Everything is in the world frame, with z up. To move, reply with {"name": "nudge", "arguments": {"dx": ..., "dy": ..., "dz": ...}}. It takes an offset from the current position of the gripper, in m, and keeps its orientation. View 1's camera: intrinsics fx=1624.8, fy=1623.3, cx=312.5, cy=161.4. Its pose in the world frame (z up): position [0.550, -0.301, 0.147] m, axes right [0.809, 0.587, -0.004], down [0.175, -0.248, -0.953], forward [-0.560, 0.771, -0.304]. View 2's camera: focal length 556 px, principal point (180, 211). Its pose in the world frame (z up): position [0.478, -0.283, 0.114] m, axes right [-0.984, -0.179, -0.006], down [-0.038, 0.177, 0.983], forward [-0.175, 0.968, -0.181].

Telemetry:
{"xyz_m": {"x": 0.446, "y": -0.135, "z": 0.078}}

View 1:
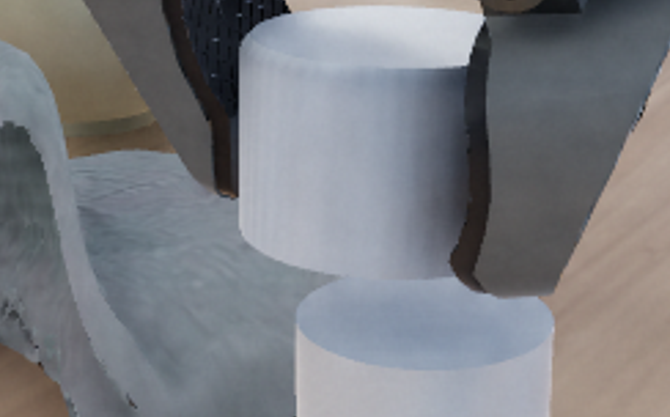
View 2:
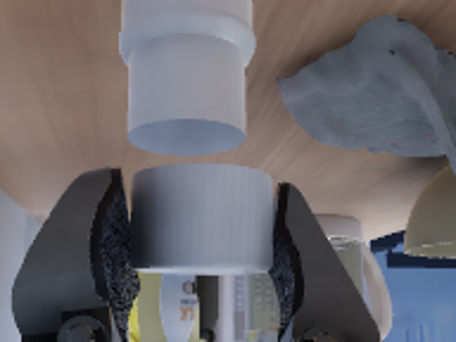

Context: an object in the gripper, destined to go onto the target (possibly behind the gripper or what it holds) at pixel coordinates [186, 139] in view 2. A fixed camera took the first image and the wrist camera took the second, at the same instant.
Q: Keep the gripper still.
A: {"name": "nudge", "arguments": {"dx": 0.000, "dy": 0.000, "dz": 0.000}}
